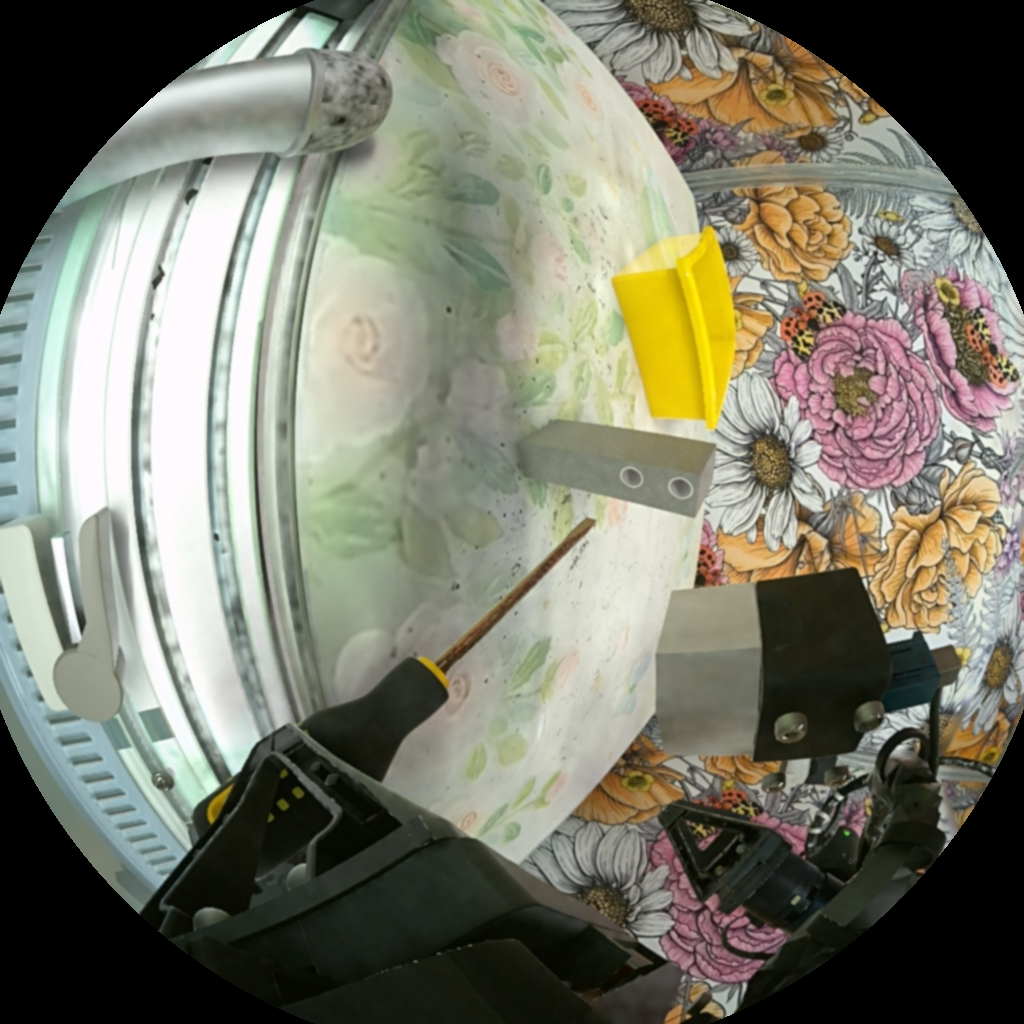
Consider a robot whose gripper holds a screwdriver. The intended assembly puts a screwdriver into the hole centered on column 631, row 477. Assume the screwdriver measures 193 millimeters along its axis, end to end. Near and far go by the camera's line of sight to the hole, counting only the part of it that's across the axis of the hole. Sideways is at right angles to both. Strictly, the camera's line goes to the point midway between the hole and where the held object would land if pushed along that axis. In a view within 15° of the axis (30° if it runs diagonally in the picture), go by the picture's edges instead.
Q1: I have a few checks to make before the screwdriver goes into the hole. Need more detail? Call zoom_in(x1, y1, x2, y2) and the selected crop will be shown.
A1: zoom_in(520, 440, 650, 570)
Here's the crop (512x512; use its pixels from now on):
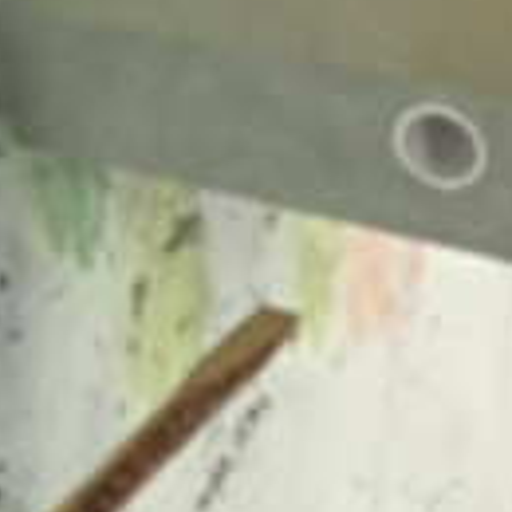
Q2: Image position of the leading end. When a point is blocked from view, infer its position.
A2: [282, 312]
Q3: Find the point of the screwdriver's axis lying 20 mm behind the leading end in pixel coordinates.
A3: [193, 404]
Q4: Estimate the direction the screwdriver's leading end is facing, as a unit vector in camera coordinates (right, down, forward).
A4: [0.62, -0.48, 0.62]
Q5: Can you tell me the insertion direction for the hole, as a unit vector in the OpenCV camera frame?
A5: [0.61, -0.49, 0.62]
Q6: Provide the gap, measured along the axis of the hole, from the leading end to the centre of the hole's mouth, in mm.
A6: 32.8
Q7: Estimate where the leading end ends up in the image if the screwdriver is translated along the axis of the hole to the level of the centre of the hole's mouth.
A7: [397, 187]
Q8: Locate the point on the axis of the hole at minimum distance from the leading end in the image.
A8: [327, 270]
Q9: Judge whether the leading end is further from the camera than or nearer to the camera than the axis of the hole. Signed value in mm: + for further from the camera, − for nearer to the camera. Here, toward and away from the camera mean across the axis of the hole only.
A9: 9.4
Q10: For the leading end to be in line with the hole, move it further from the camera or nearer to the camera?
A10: Nearer
